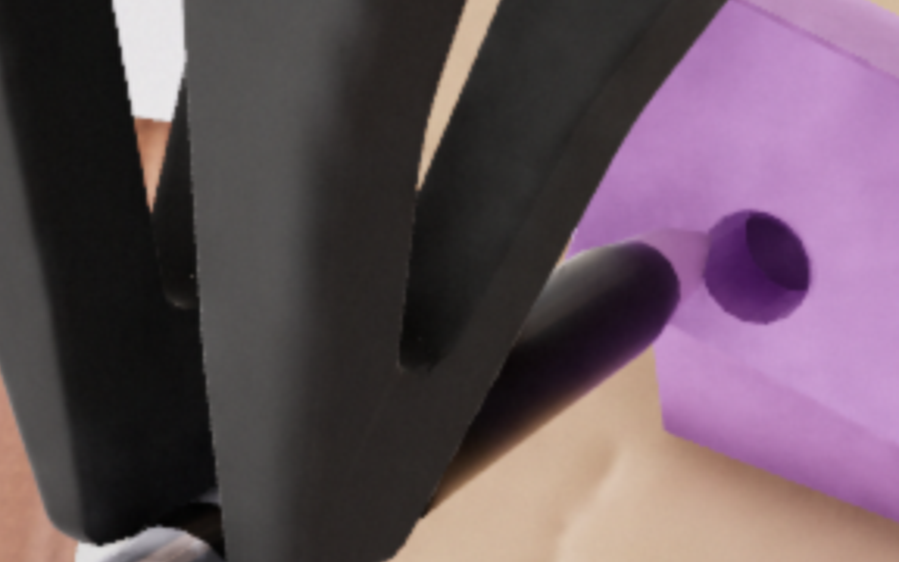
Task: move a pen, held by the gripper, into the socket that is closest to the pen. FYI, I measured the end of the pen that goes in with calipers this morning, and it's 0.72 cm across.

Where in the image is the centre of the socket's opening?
[755, 267]
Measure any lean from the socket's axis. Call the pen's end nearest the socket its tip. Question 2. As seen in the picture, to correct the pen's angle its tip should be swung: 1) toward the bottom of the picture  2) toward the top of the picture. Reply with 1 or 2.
1
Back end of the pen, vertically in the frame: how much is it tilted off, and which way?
3°, down
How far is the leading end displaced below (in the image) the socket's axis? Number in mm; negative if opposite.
-3.0
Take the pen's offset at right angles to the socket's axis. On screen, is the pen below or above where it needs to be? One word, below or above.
above
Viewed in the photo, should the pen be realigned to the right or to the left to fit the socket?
Right
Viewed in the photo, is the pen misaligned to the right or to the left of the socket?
Left
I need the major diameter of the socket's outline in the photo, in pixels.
119 px
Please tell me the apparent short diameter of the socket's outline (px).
104 px
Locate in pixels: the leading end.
[712, 234]
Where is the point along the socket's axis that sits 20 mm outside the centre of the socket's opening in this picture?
[667, 327]
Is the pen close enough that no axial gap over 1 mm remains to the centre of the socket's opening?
yes
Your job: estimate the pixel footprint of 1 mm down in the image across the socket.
10.6
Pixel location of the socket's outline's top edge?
[752, 209]
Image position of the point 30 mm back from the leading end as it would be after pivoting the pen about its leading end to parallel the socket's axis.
[568, 323]
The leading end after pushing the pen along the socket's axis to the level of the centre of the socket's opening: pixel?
[713, 233]
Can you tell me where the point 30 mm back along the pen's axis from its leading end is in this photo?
[553, 343]
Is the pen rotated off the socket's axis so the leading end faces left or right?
right
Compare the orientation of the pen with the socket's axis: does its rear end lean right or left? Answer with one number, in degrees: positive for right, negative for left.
-3
